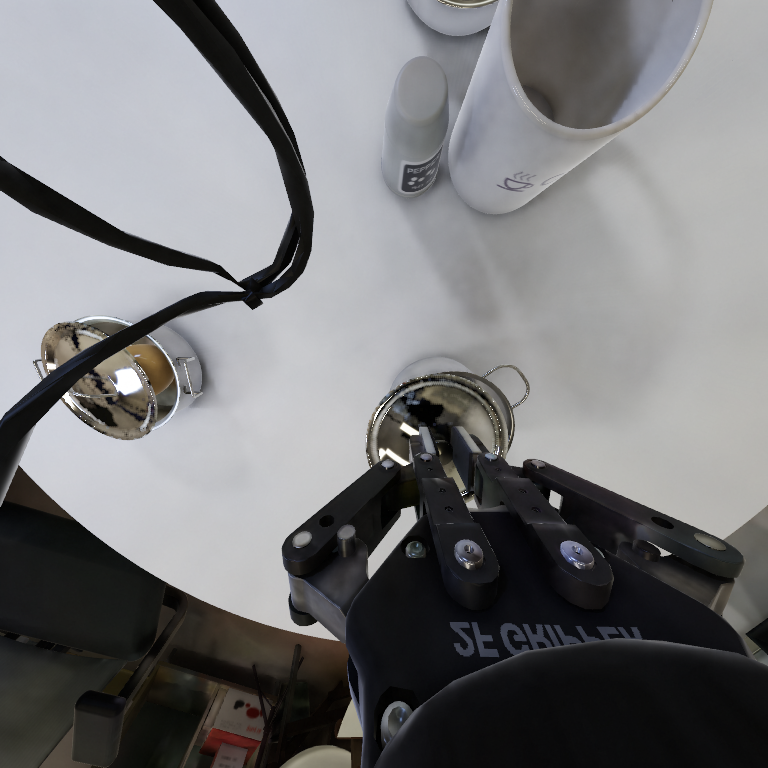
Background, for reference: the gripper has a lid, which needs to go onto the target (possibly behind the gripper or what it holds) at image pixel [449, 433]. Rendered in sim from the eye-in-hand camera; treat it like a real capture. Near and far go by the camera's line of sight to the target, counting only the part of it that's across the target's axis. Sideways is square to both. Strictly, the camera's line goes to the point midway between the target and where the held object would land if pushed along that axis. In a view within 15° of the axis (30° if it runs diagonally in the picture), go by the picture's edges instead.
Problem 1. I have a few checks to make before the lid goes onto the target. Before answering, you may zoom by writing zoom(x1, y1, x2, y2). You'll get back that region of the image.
zoom(280, 290, 560, 570)
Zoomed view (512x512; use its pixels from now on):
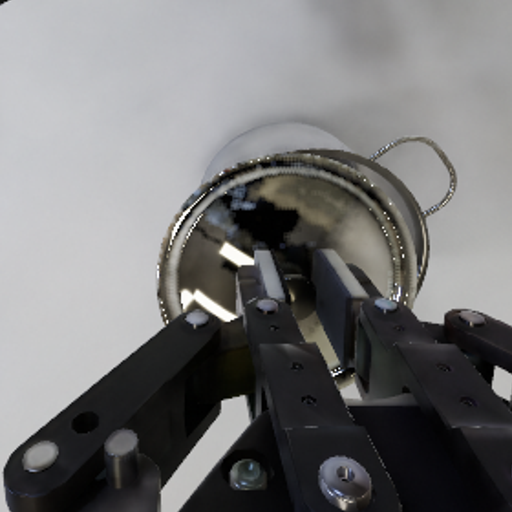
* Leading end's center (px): (284, 280)
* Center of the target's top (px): (309, 263)
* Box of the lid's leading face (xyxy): [173, 170, 395, 382]
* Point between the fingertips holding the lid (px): (291, 275)
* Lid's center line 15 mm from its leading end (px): (292, 296)
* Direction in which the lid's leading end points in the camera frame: [0.01, -0.14, 0.99]
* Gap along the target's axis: 10 mm
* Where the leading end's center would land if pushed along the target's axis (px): (279, 267)
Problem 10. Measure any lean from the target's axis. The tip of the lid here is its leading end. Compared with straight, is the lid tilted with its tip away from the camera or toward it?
It's tilted with its tip away from the camera.
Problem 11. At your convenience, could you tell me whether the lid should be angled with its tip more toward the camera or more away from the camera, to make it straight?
Toward
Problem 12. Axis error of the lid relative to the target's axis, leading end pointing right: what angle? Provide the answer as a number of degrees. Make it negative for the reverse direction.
-4
